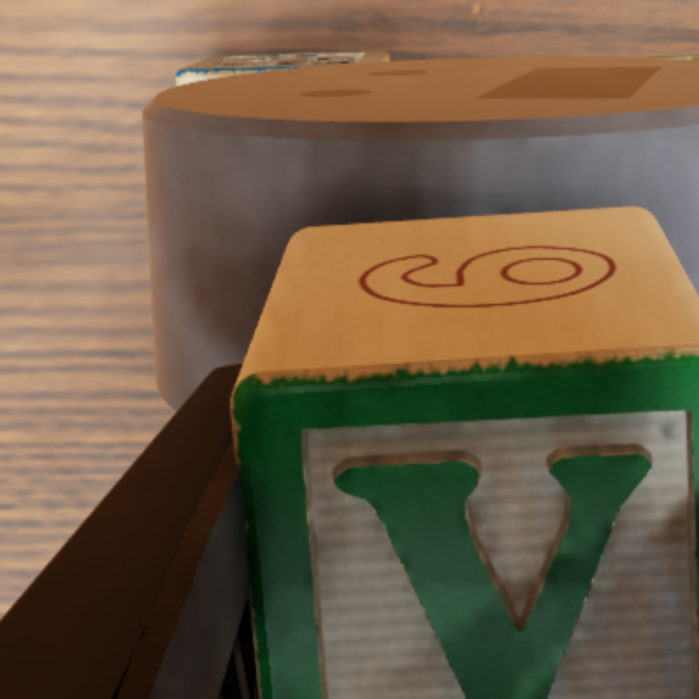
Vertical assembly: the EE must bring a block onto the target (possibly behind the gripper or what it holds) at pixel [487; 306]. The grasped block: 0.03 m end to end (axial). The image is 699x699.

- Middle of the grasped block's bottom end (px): [482, 387]
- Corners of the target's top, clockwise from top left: [384, 130], [580, 124], [589, 477], [397, 483]
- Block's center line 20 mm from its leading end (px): [491, 513]
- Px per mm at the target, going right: 11.2
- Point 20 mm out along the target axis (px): [495, 378]
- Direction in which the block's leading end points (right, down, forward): [-0.01, -0.18, 0.98]
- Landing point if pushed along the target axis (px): [479, 348]

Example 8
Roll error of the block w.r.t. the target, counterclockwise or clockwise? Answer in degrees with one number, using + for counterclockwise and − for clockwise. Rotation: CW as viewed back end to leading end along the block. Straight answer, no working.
1.8

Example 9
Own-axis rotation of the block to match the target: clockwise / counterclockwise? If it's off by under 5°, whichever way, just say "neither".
neither

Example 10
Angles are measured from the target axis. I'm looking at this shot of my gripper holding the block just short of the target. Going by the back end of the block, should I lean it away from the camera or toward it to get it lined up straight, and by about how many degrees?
Toward the camera, 5.4°

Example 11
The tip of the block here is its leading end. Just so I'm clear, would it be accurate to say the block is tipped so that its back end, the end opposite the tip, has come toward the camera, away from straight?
No

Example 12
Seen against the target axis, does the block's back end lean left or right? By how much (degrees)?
0.0°

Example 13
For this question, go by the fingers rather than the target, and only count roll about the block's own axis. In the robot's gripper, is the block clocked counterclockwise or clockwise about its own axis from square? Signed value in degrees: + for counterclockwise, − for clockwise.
0.9

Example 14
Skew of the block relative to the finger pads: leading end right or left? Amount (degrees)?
0.1° right

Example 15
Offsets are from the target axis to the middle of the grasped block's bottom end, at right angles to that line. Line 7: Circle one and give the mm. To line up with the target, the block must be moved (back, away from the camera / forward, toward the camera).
Forward, toward the camera, 3.7 mm

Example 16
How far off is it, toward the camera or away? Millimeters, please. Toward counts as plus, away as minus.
-3.7 mm
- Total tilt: 5.4°
